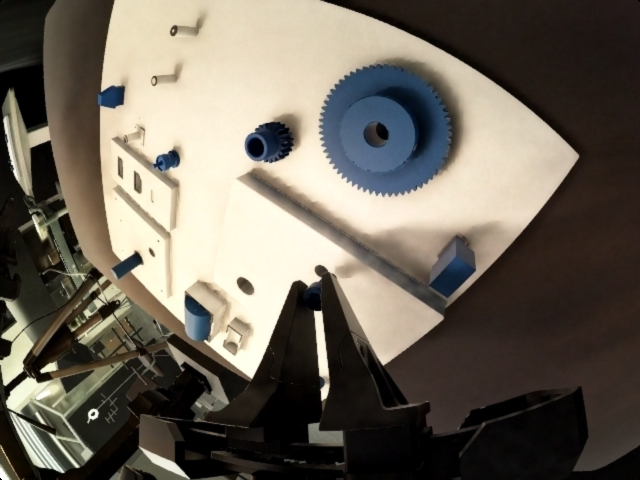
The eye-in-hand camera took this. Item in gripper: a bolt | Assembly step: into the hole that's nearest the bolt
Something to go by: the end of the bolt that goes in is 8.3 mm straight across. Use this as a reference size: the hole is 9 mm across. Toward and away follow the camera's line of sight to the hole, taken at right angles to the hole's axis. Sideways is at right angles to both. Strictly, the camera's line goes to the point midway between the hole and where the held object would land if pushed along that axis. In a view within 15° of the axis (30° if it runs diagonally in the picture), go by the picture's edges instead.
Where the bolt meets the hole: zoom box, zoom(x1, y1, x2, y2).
zoom(280, 250, 380, 350)
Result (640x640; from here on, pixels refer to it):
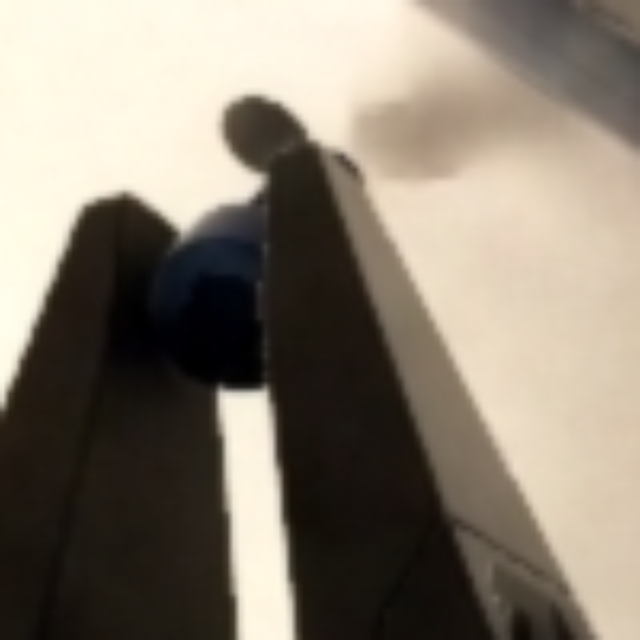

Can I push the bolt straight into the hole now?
Not yet. Tilt the bolt's tail end 18° away from the camera, pivoting on its leading end. Move the bolt 7 mm left and 5 mm away from the camera. Then push it straight in.

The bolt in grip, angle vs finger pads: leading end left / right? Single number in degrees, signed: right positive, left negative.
0

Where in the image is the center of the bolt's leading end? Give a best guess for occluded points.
(321, 187)

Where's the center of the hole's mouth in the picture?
(264, 138)

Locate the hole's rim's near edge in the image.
(285, 108)

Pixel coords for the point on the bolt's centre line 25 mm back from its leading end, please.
(239, 300)

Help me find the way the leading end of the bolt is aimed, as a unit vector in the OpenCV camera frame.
[0.28, -0.21, 0.94]

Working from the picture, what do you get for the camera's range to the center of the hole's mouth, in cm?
16.4 cm

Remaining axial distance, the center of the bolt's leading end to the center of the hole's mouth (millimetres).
6 mm

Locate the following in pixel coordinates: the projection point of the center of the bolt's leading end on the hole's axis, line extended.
(238, 172)

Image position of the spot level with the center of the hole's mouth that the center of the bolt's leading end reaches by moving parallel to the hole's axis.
(345, 151)

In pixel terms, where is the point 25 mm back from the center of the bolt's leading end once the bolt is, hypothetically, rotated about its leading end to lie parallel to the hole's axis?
(196, 365)
